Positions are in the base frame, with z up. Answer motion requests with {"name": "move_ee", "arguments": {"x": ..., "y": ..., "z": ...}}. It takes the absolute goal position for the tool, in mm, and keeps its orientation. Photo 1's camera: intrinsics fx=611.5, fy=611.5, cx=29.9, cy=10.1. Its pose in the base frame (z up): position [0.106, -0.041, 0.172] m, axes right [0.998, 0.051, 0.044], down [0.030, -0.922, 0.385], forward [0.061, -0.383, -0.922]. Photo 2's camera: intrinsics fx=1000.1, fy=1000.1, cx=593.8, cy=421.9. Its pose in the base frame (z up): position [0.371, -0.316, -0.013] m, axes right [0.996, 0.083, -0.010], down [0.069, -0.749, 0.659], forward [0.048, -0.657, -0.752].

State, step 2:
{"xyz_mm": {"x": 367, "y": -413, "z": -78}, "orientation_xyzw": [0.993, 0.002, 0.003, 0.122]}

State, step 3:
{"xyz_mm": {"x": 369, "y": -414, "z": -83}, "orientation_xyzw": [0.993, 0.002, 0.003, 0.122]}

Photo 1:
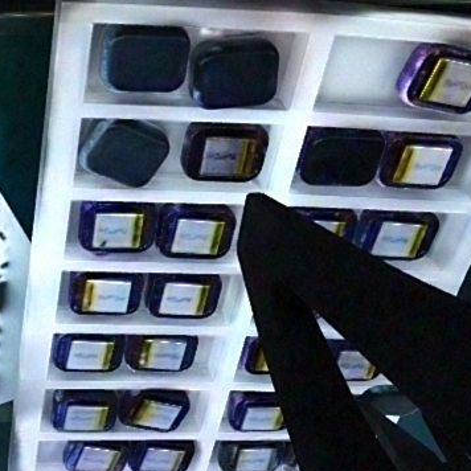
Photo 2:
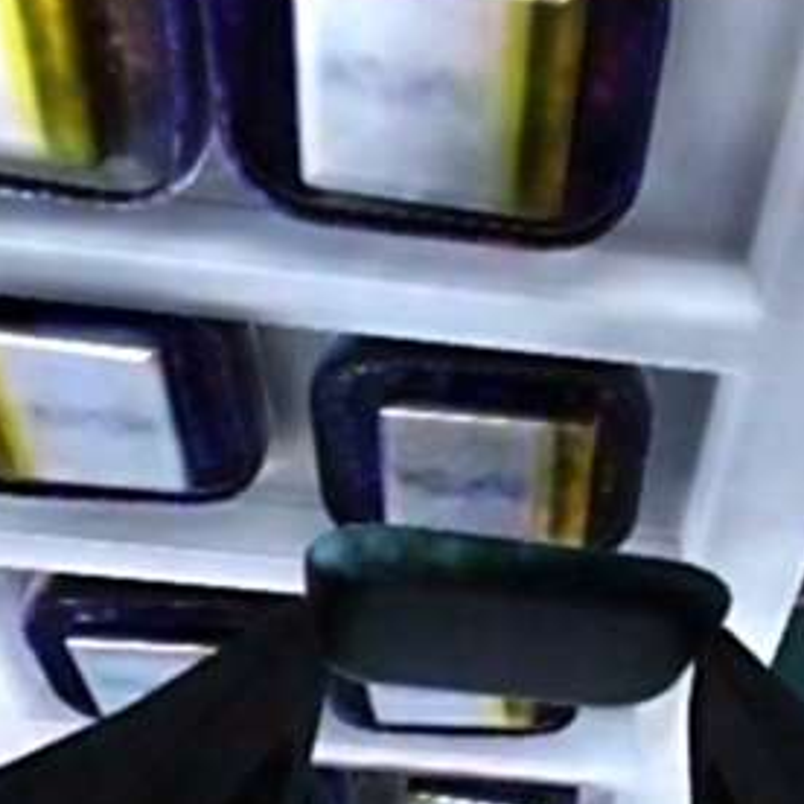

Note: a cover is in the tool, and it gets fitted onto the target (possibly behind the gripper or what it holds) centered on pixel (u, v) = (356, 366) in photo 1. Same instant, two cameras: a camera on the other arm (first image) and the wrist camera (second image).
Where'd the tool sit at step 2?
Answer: {"x": 367, "y": -413, "z": -78}
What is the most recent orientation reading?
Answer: [0.993, 0.002, 0.003, 0.122]
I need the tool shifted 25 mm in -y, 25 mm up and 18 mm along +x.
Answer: {"name": "move_ee", "arguments": {"x": 387, "y": -439, "z": -58}}
